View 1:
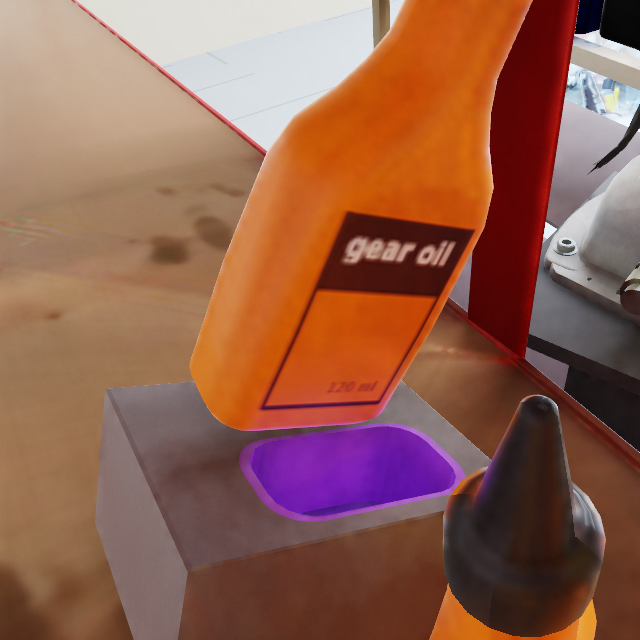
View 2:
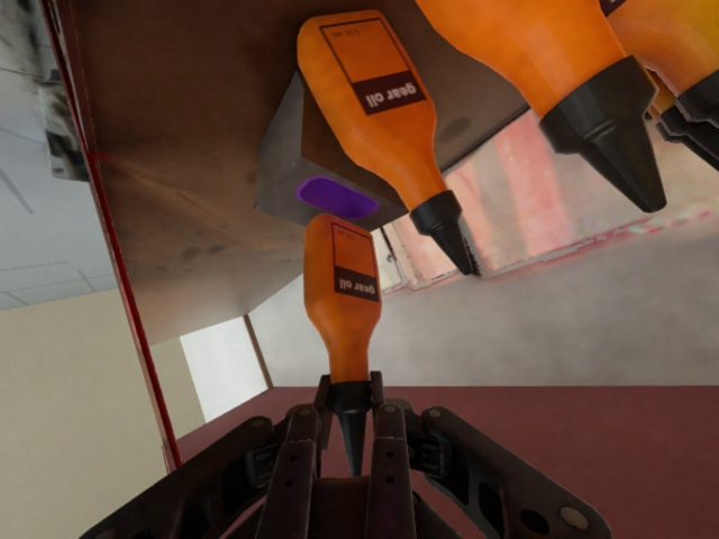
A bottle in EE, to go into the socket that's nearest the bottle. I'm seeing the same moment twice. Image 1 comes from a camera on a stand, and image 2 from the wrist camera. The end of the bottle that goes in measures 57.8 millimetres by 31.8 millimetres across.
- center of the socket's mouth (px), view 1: (355, 466)
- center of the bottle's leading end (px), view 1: (286, 394)
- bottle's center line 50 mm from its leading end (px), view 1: (355, 245)
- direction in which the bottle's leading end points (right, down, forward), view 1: [-0.36, 0.79, 0.50]
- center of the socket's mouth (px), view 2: (339, 201)
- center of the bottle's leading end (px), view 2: (340, 231)
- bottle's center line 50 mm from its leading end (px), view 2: (343, 285)
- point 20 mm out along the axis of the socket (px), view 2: (339, 225)
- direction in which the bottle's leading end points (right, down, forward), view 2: [-0.09, -0.86, 0.50]
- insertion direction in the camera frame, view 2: [-0.02, -0.96, 0.29]
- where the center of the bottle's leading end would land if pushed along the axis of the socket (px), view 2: (340, 217)
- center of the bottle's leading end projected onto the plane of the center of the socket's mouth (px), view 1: (278, 433)
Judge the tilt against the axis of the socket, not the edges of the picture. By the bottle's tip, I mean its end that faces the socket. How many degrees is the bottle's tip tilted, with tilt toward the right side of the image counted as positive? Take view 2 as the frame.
-3°
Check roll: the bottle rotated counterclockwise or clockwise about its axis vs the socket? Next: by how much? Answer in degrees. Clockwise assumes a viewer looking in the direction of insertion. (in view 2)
counterclockwise, 2°
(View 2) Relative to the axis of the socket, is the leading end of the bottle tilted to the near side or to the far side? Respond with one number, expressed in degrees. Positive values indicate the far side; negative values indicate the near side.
13
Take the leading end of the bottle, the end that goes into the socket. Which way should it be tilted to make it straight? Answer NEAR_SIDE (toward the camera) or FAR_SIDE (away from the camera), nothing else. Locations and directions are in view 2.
NEAR_SIDE
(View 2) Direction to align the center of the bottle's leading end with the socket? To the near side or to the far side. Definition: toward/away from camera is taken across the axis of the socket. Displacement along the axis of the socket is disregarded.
near side
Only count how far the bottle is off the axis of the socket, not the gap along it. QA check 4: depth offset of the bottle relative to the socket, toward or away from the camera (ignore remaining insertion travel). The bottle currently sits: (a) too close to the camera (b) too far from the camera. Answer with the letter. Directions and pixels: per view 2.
b
